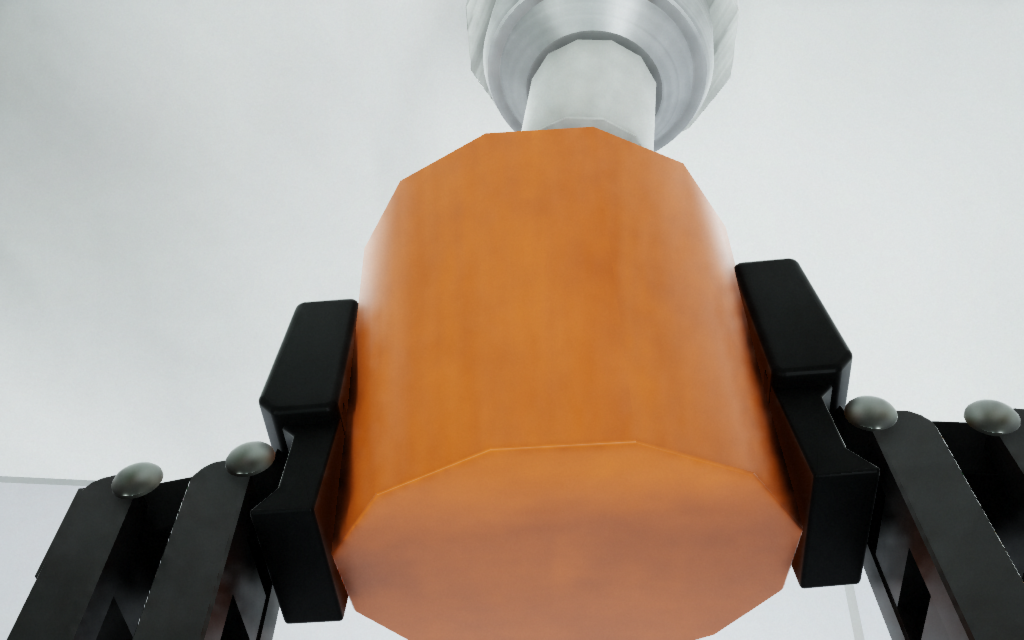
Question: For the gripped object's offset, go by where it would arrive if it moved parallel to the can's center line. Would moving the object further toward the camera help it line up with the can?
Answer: Yes
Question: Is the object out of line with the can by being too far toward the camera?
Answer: No
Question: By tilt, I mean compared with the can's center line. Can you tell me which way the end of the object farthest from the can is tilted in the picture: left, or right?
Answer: Right
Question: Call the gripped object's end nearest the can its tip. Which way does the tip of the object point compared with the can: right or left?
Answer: Left
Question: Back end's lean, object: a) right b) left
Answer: a
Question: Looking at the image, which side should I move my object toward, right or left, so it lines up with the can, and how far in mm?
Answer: Right, 3 mm
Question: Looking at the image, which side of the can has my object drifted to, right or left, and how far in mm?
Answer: Left, 3 mm
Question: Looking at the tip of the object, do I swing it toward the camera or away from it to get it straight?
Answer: Away
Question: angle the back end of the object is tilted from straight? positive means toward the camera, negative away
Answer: -2°
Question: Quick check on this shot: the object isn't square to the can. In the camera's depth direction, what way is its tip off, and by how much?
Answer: Toward the camera, 2°
